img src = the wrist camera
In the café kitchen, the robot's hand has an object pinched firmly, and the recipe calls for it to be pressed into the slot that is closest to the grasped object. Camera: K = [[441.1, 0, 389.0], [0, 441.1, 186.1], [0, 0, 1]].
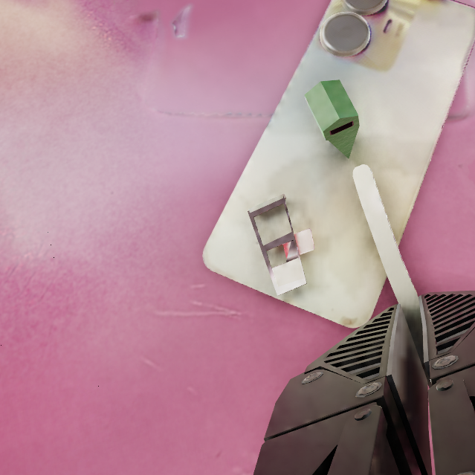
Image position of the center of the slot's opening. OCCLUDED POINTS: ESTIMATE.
x=341, y=128

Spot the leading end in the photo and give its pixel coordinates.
x=359, y=166

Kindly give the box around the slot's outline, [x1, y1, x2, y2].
[330, 121, 352, 135]

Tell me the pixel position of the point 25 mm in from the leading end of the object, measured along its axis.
x=382, y=229

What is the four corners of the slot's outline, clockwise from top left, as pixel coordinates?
x=330, y=131, x=352, y=121, x=352, y=125, x=331, y=135

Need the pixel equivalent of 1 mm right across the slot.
2.6

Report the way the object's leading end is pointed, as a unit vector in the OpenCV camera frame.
[-0.34, -0.92, 0.18]

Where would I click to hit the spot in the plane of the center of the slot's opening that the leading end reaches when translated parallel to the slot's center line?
x=341, y=131

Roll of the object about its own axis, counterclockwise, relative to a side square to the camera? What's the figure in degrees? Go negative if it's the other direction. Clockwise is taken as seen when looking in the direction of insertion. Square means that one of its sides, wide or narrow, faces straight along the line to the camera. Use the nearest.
11

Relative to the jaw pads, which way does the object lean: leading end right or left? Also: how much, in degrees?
0°

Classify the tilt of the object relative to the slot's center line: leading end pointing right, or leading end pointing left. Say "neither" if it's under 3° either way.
right

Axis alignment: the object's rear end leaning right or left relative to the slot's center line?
left

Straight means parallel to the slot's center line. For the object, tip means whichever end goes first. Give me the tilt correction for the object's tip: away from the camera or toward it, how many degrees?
Away from the camera, 5°

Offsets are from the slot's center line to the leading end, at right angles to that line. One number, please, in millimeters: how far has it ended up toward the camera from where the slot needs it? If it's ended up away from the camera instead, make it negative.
-2.4 mm

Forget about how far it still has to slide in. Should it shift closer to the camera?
Yes

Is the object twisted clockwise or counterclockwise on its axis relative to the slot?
counterclockwise
